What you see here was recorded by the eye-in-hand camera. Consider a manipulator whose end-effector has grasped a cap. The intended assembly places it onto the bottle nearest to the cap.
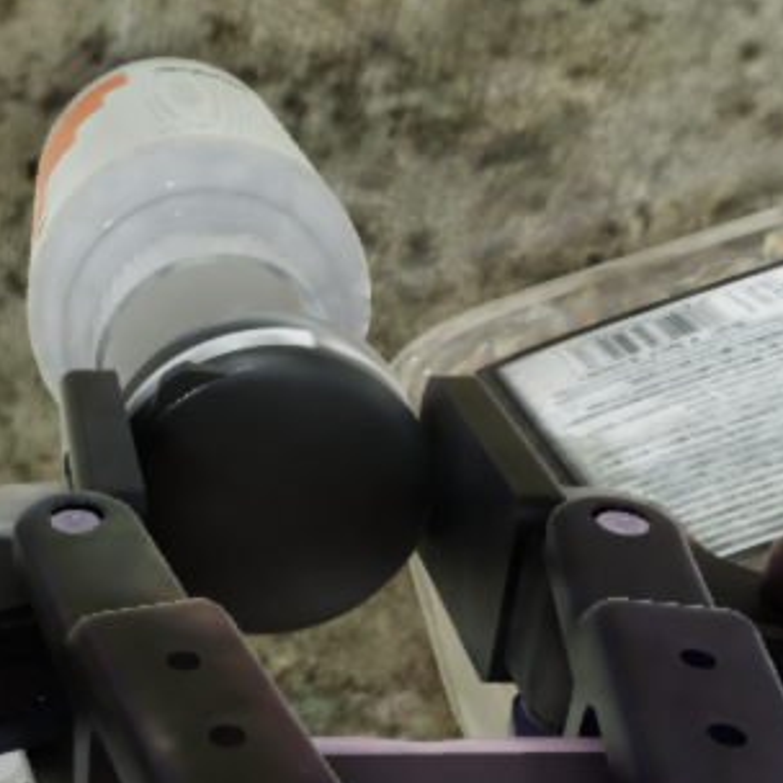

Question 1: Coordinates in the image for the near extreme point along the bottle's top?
[180, 258]
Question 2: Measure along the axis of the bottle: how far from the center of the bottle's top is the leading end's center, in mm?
5 mm
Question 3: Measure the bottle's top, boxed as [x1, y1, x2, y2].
[93, 252, 337, 481]
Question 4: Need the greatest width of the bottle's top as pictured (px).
245 px
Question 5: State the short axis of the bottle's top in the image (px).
223 px
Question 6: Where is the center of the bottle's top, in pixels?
[215, 371]
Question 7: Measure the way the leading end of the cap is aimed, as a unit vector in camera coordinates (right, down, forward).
[-0.01, -0.52, 0.85]
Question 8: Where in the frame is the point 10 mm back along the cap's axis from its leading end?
[266, 491]
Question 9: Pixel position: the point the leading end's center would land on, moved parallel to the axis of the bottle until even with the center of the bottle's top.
[251, 436]
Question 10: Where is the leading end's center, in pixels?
[255, 452]
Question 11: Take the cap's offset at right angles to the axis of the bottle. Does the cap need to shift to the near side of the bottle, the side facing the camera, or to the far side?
near
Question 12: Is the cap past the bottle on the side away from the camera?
Yes
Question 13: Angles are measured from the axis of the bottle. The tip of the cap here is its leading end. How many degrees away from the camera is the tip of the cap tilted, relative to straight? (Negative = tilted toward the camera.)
-5°
